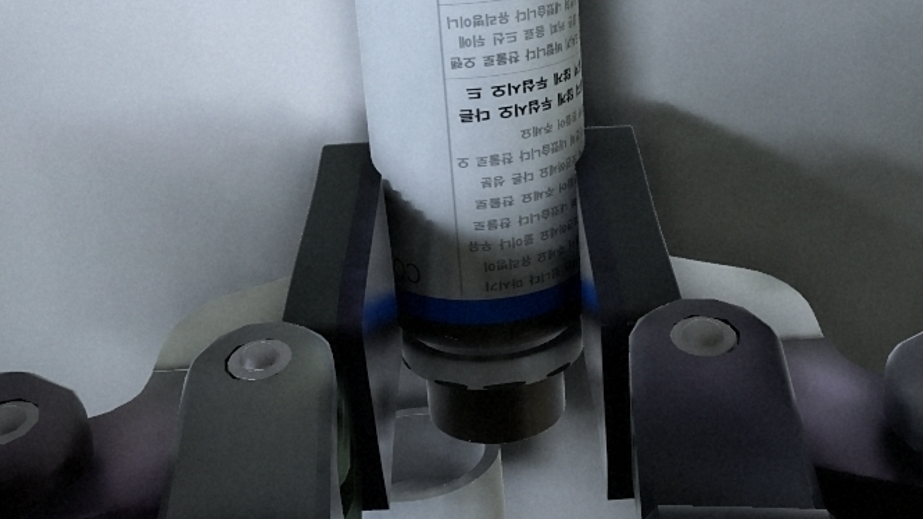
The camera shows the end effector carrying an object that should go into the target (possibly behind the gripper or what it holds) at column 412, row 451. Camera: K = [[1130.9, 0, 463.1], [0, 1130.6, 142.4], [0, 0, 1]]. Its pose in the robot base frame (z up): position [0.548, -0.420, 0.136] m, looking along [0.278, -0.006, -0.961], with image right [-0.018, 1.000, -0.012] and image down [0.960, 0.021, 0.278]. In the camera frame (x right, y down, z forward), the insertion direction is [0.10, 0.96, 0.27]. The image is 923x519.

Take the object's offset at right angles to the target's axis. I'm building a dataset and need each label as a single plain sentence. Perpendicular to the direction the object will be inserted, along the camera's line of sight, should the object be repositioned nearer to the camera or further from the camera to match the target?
It should be repositioned further from the camera.

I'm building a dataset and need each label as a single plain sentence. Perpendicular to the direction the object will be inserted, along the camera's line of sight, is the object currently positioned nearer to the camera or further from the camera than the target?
It is positioned nearer to the camera.

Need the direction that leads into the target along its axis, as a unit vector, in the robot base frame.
[0.99, 0.12, 0.00]

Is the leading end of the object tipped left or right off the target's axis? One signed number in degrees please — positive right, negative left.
-1

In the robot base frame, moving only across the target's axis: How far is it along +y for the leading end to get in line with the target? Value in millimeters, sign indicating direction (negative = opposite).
-10.9

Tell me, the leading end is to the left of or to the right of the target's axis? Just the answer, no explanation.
Right

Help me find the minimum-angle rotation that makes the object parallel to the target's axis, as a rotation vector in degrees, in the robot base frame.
[0, 0, 1]

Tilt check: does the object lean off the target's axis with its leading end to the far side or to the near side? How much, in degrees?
0 degrees

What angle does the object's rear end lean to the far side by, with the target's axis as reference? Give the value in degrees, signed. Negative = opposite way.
0

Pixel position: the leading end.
[497, 409]

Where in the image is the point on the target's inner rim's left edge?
[340, 460]

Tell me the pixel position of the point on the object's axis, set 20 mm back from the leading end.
[485, 254]

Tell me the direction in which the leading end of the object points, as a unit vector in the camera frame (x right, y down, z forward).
[0.08, 0.96, 0.28]

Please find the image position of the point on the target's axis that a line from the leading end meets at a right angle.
[407, 410]

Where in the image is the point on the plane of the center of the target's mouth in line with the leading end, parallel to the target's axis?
[501, 450]
